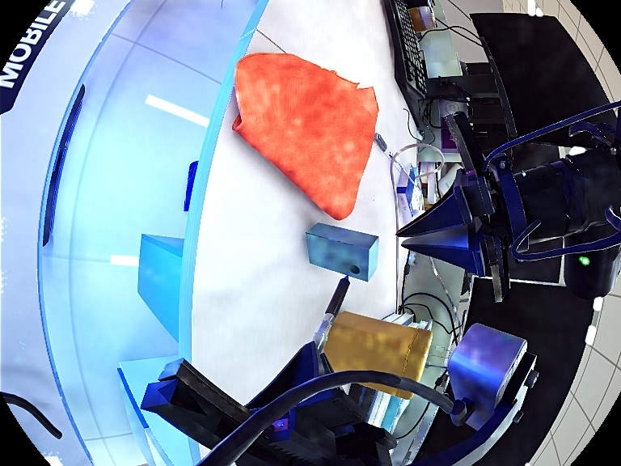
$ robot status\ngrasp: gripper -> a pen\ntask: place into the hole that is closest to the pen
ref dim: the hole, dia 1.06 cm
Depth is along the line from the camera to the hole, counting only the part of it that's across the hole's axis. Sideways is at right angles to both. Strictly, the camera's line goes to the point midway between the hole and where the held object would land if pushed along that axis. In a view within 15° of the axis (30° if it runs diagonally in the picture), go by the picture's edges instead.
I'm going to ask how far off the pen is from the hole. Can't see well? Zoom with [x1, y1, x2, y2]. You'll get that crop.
[290, 230, 390, 330]
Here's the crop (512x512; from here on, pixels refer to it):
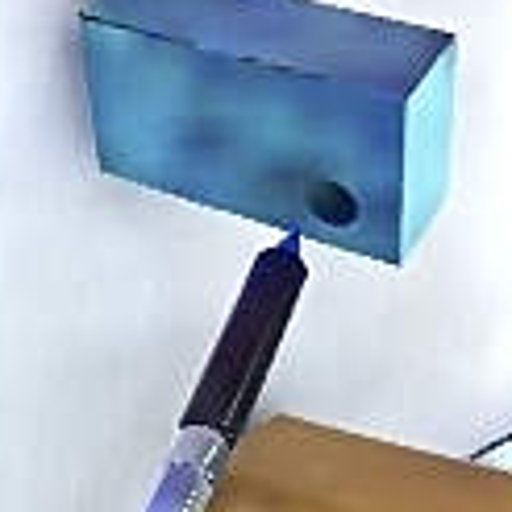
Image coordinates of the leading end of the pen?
(296, 230)
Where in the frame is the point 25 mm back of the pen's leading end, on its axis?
(257, 323)
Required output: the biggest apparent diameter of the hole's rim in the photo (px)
57
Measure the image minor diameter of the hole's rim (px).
40
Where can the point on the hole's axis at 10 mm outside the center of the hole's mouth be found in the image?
(306, 235)
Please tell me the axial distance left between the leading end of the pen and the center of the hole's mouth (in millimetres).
6
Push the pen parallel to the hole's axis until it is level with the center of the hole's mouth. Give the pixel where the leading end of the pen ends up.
(311, 211)
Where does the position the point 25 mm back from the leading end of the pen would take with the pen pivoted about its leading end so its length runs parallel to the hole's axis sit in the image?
(228, 315)
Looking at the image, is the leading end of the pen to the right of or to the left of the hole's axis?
left
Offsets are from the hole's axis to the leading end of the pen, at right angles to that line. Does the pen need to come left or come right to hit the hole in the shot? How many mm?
Right, 2 mm
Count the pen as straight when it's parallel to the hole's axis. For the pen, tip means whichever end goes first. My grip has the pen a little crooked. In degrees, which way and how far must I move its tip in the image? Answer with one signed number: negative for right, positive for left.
-11°
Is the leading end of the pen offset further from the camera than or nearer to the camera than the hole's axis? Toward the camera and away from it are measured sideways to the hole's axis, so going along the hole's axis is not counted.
further
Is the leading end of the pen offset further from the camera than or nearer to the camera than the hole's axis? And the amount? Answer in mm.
5 mm further
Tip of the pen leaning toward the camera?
No
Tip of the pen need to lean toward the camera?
Yes
